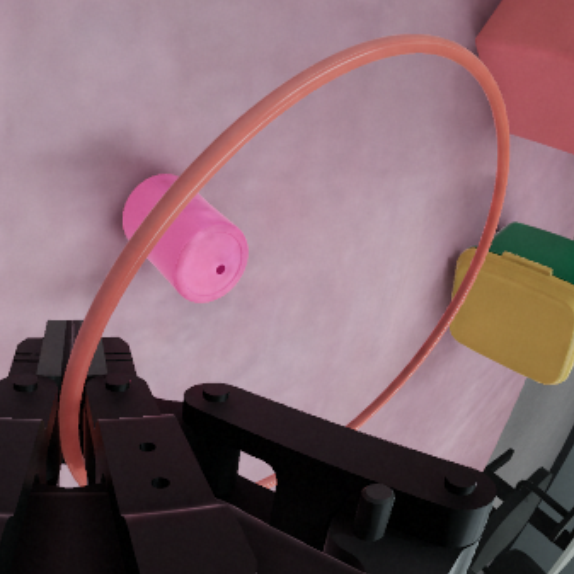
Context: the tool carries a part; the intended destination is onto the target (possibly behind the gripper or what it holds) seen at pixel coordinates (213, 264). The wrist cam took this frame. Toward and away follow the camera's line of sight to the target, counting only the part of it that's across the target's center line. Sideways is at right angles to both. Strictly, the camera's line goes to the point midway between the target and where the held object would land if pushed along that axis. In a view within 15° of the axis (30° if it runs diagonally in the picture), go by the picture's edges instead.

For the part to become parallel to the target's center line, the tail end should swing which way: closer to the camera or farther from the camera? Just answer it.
Closer

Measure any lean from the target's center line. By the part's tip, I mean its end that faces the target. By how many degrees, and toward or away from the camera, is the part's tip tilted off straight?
9 degrees, toward the camera.

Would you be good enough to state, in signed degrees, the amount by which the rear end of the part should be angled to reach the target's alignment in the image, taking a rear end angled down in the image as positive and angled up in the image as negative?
-6°

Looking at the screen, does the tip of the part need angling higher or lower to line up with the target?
Lower

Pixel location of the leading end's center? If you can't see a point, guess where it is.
(330, 319)

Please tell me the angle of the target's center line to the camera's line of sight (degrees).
42

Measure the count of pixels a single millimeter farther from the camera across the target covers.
2.4

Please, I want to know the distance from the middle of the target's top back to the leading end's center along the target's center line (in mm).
49.0

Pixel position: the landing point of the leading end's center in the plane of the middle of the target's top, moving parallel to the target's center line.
(227, 245)

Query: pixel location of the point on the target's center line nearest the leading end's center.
(312, 343)
